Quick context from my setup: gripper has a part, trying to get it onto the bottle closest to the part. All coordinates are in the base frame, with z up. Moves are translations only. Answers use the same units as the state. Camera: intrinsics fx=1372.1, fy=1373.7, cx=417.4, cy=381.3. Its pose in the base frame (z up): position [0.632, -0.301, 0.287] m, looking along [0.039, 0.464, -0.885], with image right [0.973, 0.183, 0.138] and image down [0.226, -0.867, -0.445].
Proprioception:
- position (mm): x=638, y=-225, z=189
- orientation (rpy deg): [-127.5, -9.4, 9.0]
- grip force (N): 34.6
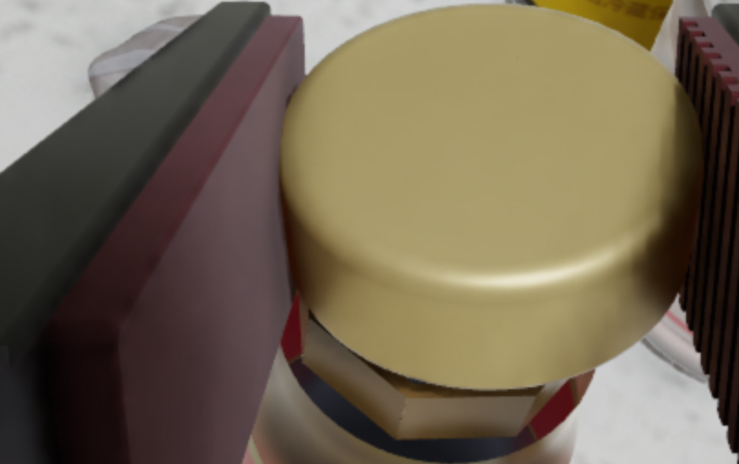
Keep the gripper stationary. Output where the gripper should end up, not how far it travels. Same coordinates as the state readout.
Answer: x=638, y=-225, z=189
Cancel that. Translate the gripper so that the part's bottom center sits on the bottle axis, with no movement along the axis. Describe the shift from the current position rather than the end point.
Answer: x=-2, y=0, z=0
